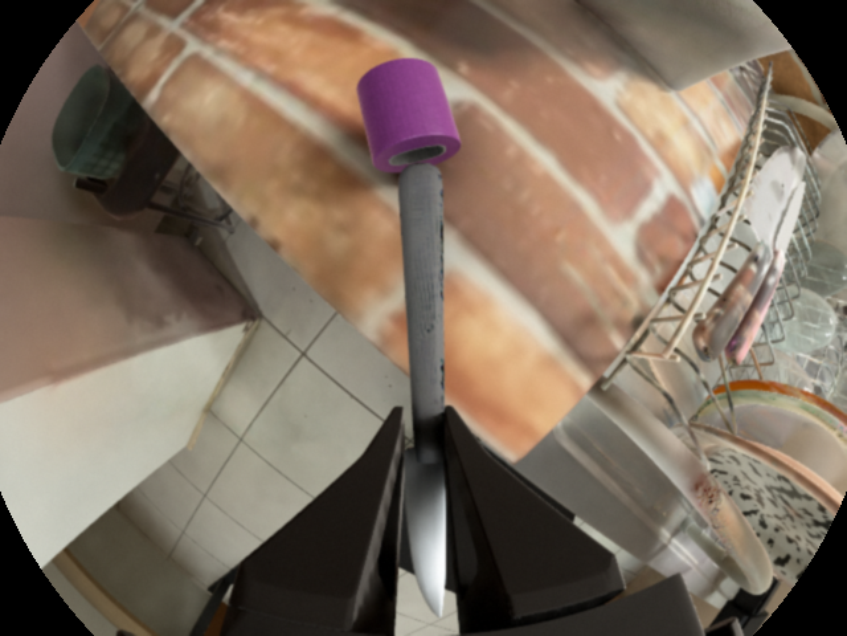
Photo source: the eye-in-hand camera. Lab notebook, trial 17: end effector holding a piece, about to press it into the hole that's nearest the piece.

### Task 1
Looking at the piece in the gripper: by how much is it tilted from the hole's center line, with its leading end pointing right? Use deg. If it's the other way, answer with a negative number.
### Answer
11
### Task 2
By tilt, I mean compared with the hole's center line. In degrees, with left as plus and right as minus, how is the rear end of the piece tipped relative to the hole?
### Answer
+11°
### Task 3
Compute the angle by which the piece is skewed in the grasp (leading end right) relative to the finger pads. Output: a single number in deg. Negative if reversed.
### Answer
-1
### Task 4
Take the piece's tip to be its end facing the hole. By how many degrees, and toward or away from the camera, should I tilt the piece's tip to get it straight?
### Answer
8 degrees, toward the camera.
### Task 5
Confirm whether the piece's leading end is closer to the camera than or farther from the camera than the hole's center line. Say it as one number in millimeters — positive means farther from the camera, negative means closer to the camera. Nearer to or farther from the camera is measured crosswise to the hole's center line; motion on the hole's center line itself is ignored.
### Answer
-0.4
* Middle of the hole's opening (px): (417, 155)
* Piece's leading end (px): (419, 165)
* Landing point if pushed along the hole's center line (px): (417, 155)
